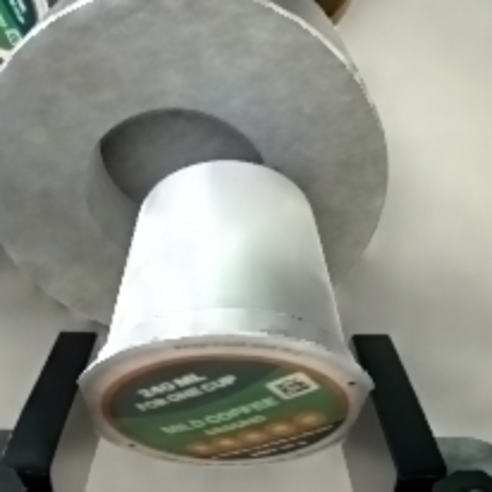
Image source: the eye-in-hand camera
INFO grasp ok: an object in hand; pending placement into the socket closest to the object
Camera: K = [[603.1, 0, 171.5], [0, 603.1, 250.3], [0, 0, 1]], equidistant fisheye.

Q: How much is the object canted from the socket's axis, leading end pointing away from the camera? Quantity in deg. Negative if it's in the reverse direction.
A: -11
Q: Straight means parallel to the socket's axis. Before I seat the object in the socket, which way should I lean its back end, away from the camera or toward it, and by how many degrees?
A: Toward the camera, by 11 degrees.
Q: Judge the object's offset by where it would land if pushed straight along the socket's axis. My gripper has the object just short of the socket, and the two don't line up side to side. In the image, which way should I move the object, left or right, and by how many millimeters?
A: Left, 11 mm
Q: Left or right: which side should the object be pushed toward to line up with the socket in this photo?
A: left
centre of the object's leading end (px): (226, 220)
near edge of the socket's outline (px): (180, 108)
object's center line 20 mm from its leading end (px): (226, 297)
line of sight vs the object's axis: 47°
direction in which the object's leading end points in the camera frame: [0.06, -0.76, 0.65]
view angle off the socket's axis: 33°
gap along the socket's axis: 8 mm
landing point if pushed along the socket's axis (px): (226, 197)
